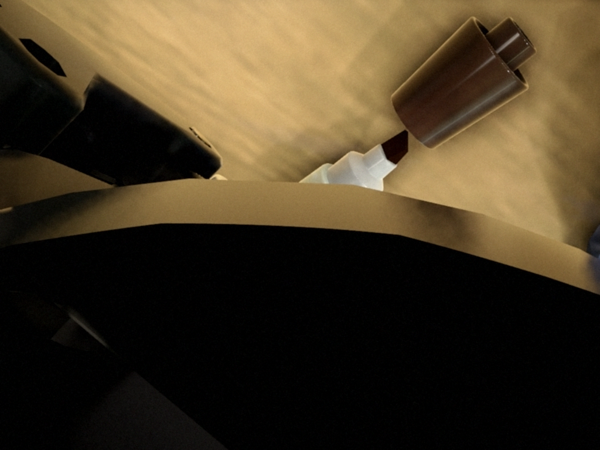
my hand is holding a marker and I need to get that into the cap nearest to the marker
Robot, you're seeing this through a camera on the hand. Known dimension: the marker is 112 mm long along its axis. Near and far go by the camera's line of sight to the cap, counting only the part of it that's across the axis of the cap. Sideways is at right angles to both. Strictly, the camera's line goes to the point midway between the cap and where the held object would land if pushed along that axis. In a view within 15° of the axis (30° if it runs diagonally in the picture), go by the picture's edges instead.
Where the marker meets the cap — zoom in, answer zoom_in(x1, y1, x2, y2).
zoom_in(280, 30, 450, 200)
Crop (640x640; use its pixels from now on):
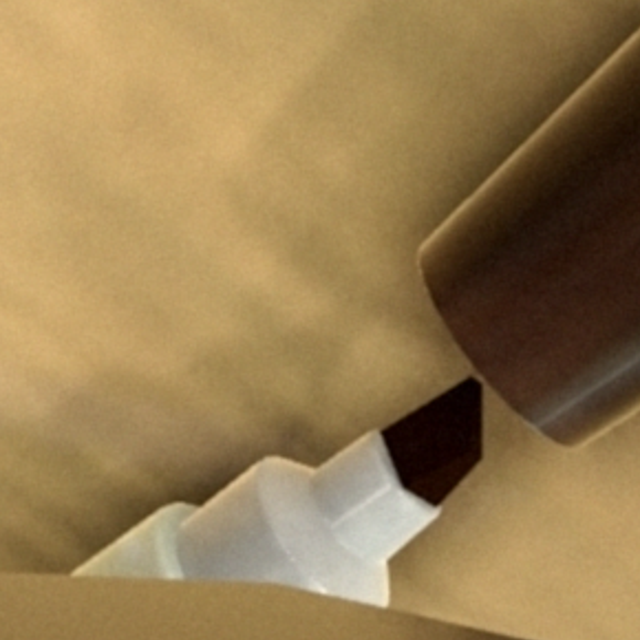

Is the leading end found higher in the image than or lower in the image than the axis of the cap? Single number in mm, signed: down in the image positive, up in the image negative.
2.0

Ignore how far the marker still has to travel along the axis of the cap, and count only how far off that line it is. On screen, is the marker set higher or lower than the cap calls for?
lower

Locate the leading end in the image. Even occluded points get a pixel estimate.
(486, 400)

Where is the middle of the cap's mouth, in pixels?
(501, 346)

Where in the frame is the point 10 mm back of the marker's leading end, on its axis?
(362, 497)

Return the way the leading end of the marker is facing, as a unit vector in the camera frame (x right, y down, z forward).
[0.69, -0.54, -0.49]

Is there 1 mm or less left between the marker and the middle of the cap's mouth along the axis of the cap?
No

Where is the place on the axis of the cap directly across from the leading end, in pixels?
(464, 376)

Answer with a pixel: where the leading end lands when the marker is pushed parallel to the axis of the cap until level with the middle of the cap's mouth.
(523, 371)

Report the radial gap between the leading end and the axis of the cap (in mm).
2.0
